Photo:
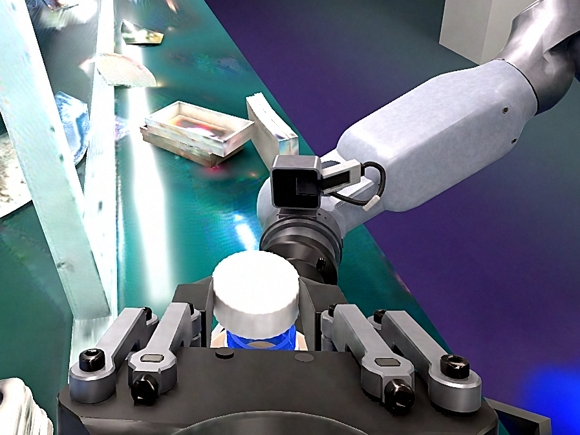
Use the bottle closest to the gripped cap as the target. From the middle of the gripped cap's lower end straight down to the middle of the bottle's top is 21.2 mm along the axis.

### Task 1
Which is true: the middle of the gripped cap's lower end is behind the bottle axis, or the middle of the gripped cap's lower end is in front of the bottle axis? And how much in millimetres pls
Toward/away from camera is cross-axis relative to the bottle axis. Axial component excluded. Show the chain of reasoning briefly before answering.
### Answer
Lower end at (255, 305), bottle at (260, 325)
Gap along the axis ≈ 21.2 mm
Pushed straight on, it lands at (256, 340)
Its miss has a component of 15.1 px toward the viewer
Scale that way ≈ 1.75 px/mm
Offset = 15.1 / 1.75 = 8.6 mm
Final answer: 8.6 mm in front

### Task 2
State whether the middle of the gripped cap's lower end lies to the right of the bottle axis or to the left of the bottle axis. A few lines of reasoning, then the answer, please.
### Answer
Lower end at (255, 305), bottle at (260, 325)
Gap along the axis ≈ 21.2 mm
Pushed straight on, it lands at (256, 340)
Its miss has a component of 5.2 px to the left
Scale that way ≈ 2.23 px/mm
Offset = 5.2 / 2.23 = 2.3 mm
Final answer: Left

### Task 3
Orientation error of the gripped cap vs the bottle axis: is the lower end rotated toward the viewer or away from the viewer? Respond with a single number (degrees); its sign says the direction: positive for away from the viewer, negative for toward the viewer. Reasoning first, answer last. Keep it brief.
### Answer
If it were straight, the gripped cap would be seen about 45° from end-on
It's seen about 44° from end-on
Its top leans 45 - 44 = 1° toward the viewer, so its lower end points away from the viewer
Final answer: 1

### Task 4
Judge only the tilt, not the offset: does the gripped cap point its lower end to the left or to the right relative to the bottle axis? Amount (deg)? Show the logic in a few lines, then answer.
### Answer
Lower end at (255, 305)
10 mm back along its center line: (255, 287)
If it were straight, that would be at (254, 287)
The difference has a component of 0.7 px to the right
At about 2.41 px/mm, that's 0.7 / 2.41 = 0.3 mm
Its top leans asin(0.3 / 10) = 2° that way, so its lower end points to the left
Final answer: 2 degrees left

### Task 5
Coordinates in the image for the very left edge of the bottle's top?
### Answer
(227, 324)

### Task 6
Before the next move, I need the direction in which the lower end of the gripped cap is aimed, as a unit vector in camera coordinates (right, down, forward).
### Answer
[0.04, 0.87, 0.48]
